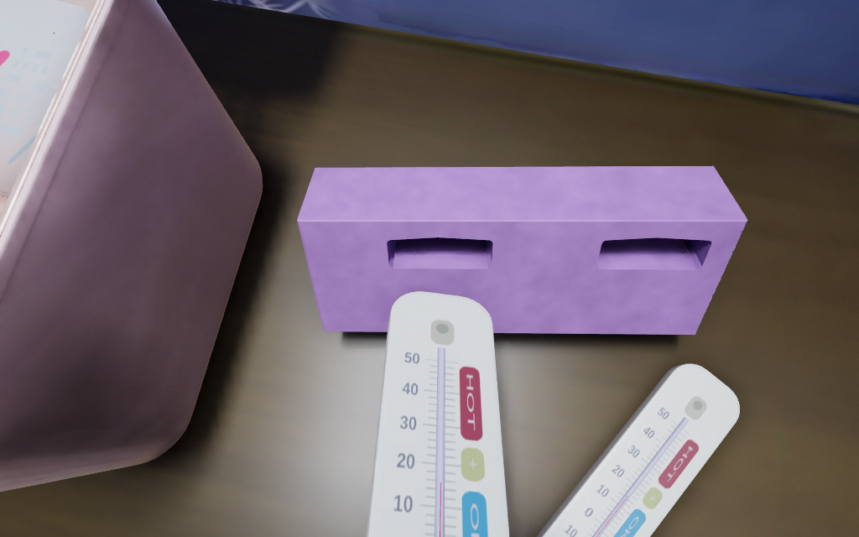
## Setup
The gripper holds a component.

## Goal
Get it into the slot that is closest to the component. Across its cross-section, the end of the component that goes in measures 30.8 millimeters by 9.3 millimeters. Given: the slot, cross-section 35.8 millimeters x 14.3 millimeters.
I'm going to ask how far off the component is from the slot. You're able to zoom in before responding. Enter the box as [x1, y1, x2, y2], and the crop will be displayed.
[260, 147, 650, 537]
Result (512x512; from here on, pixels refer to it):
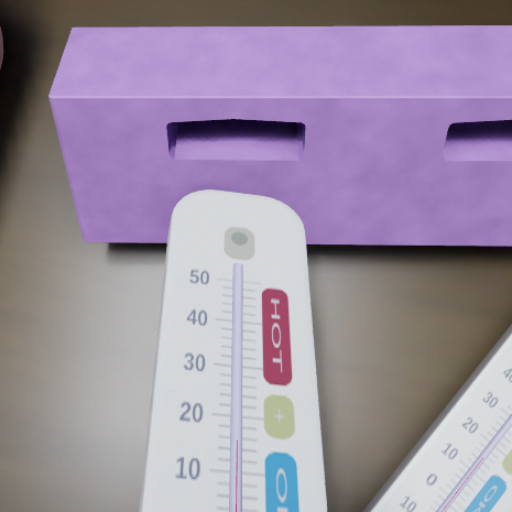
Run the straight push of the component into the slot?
No. Roll the component 10° counterclockwise, as seen from its tail end. Then guide it straight in.
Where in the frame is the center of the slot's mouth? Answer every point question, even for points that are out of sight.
(236, 140)
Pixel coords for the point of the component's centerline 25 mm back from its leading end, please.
(235, 288)
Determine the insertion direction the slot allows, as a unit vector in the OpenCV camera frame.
[0.03, -0.68, 0.73]
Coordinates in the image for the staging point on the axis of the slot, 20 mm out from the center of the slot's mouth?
(234, 194)
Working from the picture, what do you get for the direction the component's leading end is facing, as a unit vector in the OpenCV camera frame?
[0.02, -0.68, 0.73]
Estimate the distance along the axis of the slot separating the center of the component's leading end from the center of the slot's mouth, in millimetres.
22.5 mm
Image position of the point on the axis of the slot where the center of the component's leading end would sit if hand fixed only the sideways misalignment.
(234, 202)
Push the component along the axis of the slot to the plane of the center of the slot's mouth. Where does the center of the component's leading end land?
(238, 141)
